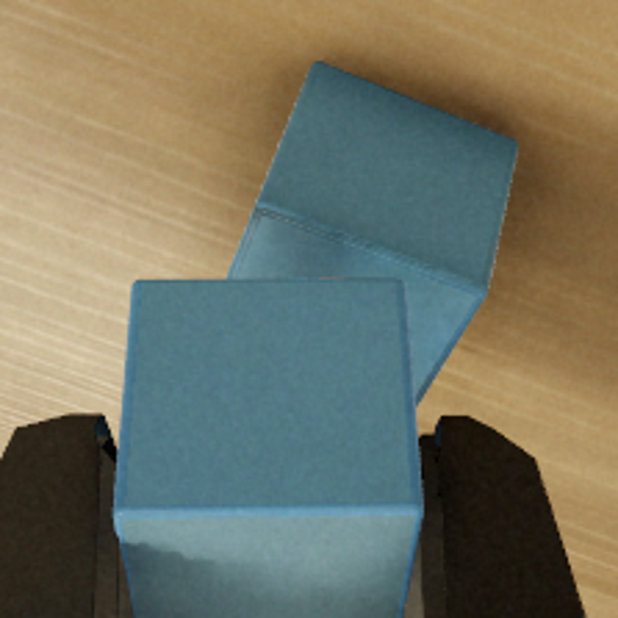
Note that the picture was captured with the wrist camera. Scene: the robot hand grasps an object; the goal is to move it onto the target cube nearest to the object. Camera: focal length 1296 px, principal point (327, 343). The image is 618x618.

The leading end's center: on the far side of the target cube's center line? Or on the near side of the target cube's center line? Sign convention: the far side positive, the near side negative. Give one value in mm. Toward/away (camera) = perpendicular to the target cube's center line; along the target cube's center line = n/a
-8.2
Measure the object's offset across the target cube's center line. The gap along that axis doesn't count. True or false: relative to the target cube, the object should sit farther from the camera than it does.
True
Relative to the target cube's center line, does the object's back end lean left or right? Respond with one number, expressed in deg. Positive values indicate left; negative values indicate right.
-15
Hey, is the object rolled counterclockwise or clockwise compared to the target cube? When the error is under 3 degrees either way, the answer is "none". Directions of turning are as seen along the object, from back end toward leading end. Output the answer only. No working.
counterclockwise
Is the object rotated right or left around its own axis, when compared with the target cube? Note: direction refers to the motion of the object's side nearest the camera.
left
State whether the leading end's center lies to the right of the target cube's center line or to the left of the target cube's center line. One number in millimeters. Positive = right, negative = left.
-6.2
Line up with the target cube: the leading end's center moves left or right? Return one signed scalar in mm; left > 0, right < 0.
-6.2
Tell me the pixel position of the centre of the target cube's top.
(334, 325)
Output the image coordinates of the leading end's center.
(269, 356)
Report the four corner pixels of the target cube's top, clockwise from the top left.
(249, 201), (492, 293), (405, 430), (195, 353)
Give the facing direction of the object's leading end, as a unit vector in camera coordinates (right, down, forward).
[-0.03, -0.79, 0.62]
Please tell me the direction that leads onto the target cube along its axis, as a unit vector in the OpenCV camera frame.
[0.22, -0.74, 0.63]
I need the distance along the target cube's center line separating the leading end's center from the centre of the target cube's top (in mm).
14.2
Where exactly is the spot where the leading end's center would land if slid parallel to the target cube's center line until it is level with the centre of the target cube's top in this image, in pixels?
(299, 267)
